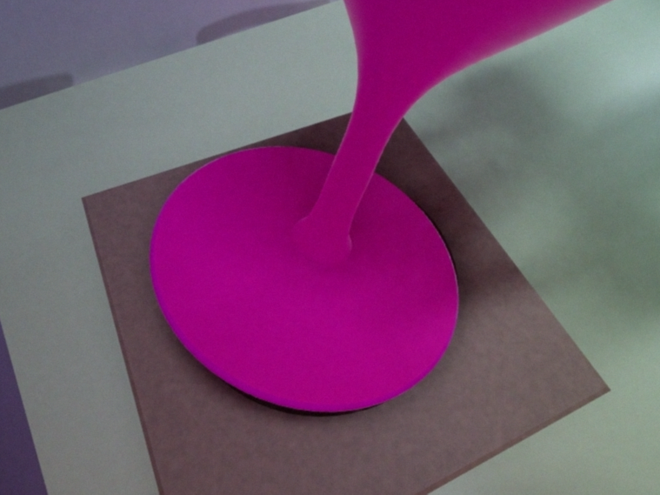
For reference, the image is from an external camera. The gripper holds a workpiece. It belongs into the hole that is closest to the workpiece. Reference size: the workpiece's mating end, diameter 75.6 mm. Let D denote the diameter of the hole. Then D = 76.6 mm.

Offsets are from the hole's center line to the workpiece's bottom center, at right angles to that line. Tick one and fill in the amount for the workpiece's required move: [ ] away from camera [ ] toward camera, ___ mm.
Away from camera, 4.2 mm
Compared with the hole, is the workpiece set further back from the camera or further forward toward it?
Further forward
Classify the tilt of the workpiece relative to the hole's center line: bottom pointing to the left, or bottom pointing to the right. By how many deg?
Left, 13.9°
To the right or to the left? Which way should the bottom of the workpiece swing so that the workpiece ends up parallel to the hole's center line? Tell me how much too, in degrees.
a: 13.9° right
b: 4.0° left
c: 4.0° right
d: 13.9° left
a
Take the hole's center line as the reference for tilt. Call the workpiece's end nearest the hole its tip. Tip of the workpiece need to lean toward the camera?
No
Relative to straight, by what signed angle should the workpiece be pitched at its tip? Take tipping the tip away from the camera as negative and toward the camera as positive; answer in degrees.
-6.7°
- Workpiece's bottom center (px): (314, 257)
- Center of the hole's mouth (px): (320, 273)
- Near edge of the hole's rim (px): (318, 416)
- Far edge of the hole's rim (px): (323, 167)
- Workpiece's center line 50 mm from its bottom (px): (388, 86)
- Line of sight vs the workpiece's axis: 38.6°
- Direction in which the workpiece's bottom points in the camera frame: [-0.27, 0.59, 0.76]
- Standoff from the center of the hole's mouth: 15.8 mm
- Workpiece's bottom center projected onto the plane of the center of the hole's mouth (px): (313, 286)
